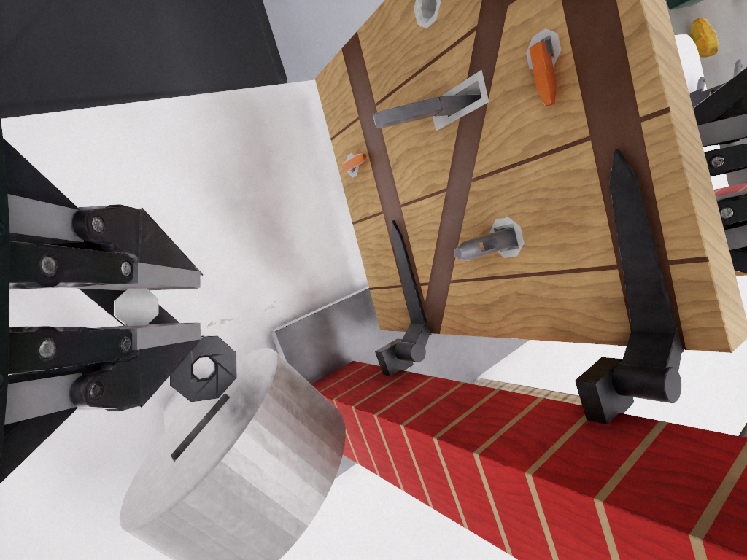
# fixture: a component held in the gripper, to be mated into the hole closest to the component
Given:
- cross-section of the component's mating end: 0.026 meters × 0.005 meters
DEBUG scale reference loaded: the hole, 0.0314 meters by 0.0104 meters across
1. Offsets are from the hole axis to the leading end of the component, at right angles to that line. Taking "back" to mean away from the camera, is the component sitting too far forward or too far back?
too far forward
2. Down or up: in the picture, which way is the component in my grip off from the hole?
up
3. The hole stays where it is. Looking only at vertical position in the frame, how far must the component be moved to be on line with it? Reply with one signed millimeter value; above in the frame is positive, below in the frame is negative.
-18 mm
